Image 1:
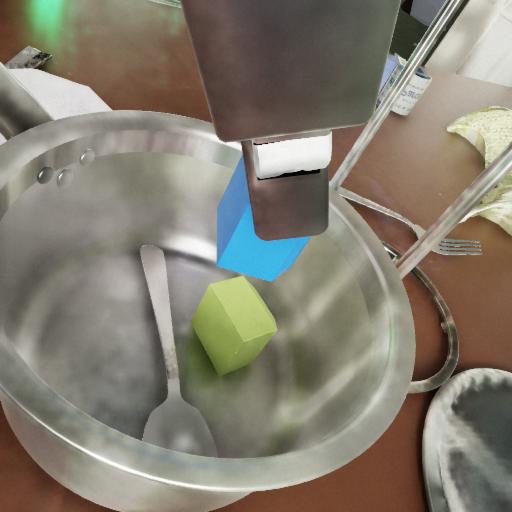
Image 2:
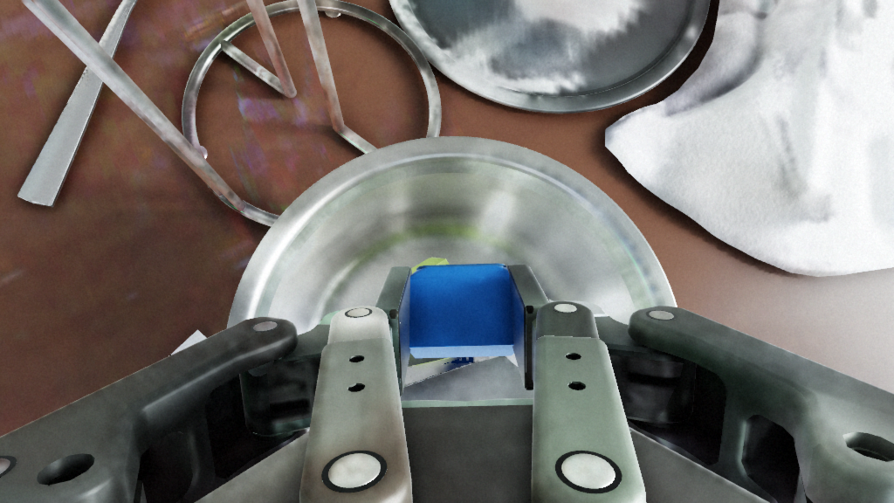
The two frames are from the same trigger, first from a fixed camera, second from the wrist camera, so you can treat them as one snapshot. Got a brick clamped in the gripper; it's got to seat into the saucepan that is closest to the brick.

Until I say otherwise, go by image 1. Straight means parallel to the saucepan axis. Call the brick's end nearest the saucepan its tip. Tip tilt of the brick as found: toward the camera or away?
As found, the tip is tilted 6° toward the camera.
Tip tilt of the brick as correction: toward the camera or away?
As correction, the tip should be tilted 6° away from the camera.
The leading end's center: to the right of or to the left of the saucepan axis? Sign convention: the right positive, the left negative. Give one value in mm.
8.2
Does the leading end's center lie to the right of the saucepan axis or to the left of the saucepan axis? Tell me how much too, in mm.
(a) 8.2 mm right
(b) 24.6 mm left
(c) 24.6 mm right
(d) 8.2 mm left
a
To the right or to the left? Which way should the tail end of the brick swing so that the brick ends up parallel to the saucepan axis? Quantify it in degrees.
1° left
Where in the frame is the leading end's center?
[244, 243]
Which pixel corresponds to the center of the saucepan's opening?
[219, 241]
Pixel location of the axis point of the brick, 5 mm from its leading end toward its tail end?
[250, 233]
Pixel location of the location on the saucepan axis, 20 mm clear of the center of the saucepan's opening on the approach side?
[239, 199]
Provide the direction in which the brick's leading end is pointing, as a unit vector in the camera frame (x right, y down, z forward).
[-0.41, 0.70, 0.58]
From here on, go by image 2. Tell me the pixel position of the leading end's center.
[462, 324]
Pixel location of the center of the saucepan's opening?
[461, 351]
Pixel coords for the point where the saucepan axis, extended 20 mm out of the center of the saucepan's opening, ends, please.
[468, 347]
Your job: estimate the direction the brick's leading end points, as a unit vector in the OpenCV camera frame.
[0.03, 0.28, 0.96]
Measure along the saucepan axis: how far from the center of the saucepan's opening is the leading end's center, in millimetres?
2.3 mm
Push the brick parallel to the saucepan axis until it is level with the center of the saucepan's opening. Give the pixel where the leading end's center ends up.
[461, 325]
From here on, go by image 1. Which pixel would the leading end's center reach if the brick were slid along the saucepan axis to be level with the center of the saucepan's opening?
[242, 248]
